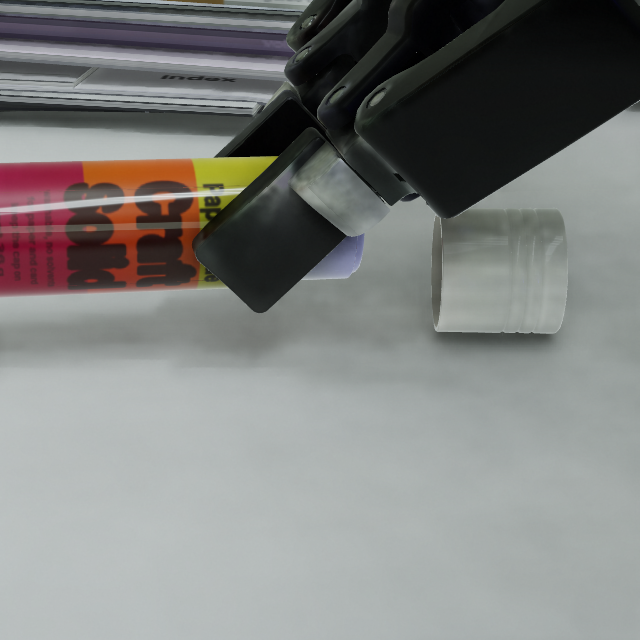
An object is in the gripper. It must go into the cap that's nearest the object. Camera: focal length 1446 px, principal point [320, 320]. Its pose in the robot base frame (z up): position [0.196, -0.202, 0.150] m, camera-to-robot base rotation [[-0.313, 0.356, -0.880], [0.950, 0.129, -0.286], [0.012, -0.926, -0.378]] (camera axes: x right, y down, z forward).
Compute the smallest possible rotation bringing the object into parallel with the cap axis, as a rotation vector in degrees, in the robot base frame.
[1, 0, -11]
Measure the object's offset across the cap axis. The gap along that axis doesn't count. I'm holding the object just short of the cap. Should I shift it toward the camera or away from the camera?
I should shift it away from the camera.
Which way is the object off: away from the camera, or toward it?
toward
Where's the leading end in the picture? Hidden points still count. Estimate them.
[353, 219]
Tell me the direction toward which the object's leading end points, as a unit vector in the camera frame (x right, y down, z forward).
[0.98, -0.05, 0.19]
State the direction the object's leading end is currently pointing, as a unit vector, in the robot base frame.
[-0.49, 0.87, -0.02]
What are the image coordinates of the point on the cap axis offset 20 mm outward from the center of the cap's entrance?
[351, 269]
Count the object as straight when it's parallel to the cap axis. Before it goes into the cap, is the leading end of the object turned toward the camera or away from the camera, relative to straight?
away
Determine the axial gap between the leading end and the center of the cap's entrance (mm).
19.8 mm
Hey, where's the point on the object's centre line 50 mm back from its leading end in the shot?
[132, 226]
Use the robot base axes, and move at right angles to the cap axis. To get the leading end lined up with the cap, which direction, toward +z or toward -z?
-z
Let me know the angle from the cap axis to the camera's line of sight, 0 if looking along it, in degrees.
84.7°
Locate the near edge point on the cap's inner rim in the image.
[442, 270]
